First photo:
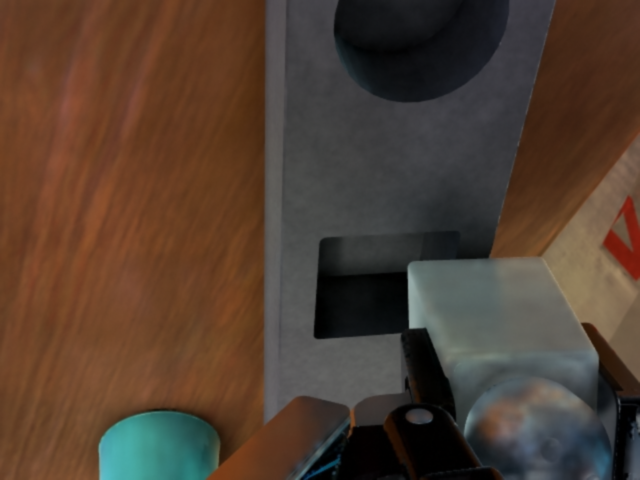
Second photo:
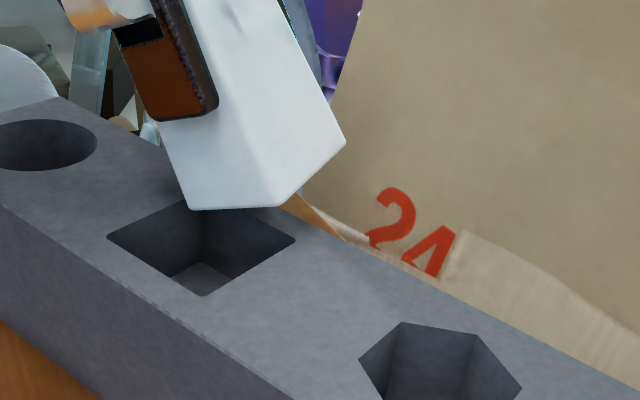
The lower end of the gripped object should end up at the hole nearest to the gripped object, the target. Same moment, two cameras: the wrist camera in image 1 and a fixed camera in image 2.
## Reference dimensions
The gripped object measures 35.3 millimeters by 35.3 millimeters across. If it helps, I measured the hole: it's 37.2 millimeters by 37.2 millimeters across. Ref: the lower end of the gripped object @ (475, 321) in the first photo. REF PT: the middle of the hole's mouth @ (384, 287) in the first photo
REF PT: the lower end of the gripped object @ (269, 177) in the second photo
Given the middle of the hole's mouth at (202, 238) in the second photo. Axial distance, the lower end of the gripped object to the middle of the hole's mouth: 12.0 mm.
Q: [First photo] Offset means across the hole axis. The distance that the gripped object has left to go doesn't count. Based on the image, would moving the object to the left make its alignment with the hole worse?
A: No

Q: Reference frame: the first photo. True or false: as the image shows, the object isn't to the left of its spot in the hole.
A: True

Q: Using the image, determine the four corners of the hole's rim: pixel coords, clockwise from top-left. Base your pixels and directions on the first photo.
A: (319, 237), (461, 230), (439, 330), (313, 339)

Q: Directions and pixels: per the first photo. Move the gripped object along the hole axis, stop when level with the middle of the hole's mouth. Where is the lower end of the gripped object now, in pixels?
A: (462, 290)

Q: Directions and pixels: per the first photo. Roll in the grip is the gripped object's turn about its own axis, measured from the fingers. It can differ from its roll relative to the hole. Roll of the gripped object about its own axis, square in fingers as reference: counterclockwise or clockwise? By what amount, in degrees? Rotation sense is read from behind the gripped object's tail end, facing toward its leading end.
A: 0 deg

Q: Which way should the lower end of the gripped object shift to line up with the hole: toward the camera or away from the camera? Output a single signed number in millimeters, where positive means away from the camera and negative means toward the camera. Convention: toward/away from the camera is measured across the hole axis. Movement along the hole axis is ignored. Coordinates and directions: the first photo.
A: -12

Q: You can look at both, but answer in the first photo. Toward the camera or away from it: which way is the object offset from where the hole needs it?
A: Away

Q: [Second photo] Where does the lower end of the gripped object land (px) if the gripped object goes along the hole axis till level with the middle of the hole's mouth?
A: (266, 213)

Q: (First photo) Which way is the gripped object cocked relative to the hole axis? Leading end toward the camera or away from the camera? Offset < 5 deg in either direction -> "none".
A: Away

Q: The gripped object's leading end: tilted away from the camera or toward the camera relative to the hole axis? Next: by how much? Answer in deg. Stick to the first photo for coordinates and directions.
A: Away, 28 deg

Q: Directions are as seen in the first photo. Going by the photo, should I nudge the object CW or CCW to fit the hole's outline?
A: Nudge it 5° CW.

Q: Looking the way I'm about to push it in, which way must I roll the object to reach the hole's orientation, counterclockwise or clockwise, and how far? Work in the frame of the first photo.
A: Clockwise, 5°.

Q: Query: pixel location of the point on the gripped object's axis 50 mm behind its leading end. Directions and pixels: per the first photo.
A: (515, 408)

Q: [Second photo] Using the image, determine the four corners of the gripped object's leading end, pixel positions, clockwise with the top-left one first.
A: (188, 212), (259, 153), (349, 143), (280, 208)

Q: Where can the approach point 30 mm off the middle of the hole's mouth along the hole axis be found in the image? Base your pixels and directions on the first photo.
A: (410, 372)

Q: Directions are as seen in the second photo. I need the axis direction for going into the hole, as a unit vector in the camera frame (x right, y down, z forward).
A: [-0.11, 0.86, 0.50]

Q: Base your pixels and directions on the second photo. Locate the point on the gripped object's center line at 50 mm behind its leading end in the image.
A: (195, 10)

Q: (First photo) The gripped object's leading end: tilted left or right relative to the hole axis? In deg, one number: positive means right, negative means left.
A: 1

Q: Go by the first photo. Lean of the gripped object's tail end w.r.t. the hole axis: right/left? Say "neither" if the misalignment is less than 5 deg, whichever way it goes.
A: neither

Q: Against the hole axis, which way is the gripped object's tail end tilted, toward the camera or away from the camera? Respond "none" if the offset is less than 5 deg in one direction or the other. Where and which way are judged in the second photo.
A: Away

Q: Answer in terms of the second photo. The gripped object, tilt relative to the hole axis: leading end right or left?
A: Right

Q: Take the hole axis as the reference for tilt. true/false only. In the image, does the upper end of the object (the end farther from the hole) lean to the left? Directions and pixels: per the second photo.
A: true

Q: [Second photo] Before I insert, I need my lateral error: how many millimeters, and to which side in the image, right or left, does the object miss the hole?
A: 17 mm, right

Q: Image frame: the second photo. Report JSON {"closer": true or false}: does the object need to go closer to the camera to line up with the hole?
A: {"closer": true}

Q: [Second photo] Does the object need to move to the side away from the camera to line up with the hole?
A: No
